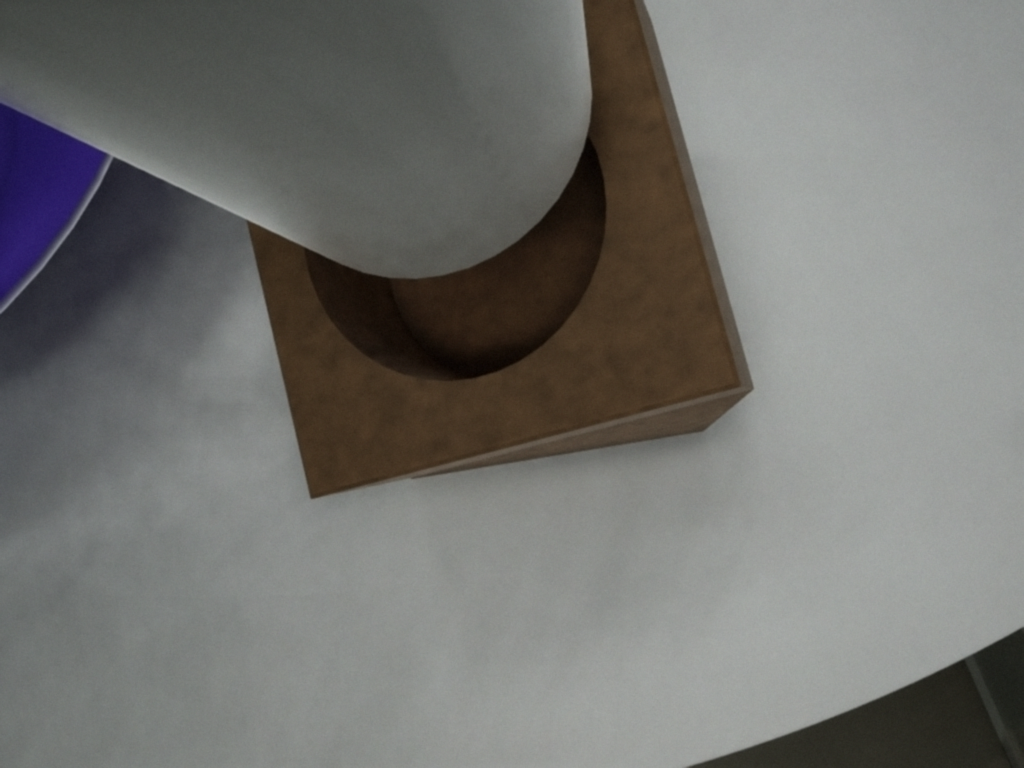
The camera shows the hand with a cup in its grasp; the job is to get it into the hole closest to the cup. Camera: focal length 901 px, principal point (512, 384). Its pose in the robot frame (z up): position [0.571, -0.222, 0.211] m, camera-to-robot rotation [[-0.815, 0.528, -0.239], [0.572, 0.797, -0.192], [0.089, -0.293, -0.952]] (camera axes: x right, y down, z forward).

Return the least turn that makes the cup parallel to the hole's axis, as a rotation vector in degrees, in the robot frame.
[-1, 8, 1]
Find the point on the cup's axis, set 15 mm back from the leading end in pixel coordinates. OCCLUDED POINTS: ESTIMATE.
(385, 62)
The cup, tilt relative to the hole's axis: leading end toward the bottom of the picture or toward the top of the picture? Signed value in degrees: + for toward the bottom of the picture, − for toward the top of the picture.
6.1
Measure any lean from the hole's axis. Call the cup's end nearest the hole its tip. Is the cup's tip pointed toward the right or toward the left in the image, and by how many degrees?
Toward the left, 6.0°
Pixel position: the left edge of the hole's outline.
(303, 228)
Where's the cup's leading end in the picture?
(418, 109)
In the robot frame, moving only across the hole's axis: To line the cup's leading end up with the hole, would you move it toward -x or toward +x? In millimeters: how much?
9.9 mm +x
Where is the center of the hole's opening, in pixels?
(446, 219)
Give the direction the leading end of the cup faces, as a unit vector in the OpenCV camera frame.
[0.20, 0.12, 0.97]
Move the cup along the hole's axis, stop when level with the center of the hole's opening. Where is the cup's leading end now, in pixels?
(474, 151)
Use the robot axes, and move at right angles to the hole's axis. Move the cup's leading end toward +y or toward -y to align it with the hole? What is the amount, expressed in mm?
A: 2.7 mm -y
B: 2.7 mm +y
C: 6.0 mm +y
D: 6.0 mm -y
C
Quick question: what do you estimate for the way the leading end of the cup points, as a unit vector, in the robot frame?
[-0.33, 0.02, -0.94]
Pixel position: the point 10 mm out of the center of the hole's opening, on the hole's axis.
(424, 207)
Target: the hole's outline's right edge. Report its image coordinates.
(606, 208)
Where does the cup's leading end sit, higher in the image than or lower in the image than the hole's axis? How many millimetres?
11.6 mm higher
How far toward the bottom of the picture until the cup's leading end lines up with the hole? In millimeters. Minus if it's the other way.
11.6
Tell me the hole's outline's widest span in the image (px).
327
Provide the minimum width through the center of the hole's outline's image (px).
297
